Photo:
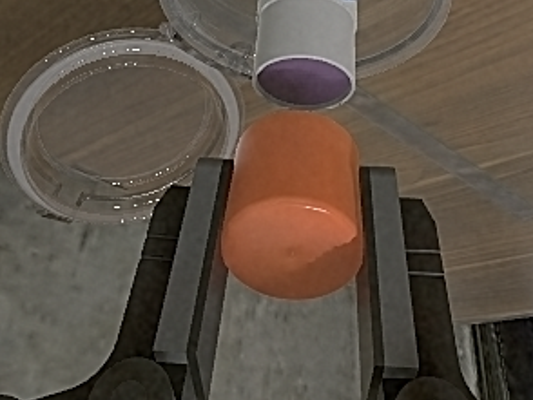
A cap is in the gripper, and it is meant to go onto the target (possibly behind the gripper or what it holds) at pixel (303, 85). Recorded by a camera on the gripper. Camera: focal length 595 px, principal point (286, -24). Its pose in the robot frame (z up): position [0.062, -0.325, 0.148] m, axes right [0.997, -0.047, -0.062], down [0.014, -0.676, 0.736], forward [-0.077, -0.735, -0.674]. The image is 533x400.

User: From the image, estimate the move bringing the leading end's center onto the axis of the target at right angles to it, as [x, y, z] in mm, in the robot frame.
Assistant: [0.6, 0.1, 0.0]
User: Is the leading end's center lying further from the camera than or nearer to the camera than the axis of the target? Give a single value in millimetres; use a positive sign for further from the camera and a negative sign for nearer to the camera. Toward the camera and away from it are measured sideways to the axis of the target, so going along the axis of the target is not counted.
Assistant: 0
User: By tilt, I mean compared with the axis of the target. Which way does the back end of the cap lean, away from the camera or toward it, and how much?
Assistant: Toward the camera, 22 degrees.
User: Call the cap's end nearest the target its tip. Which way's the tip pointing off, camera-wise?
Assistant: Away from the camera.
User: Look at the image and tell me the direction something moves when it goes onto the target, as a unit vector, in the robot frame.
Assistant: [0.00, 0.00, -1.00]
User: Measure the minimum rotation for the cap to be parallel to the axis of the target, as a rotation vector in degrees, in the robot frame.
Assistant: [22, -1, 0]
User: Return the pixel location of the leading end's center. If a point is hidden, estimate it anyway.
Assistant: (297, 159)
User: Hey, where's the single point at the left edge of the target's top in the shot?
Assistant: (251, 82)
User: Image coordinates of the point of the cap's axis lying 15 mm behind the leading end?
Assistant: (294, 213)
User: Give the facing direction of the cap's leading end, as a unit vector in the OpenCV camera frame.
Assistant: [0.06, -0.43, 0.90]
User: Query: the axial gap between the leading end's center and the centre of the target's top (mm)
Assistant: 19 mm
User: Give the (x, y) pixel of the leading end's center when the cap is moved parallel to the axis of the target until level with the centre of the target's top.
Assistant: (301, 85)
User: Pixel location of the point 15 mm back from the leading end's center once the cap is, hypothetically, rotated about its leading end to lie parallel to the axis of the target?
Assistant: (293, 228)
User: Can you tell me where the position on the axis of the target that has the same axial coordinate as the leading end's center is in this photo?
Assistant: (299, 159)
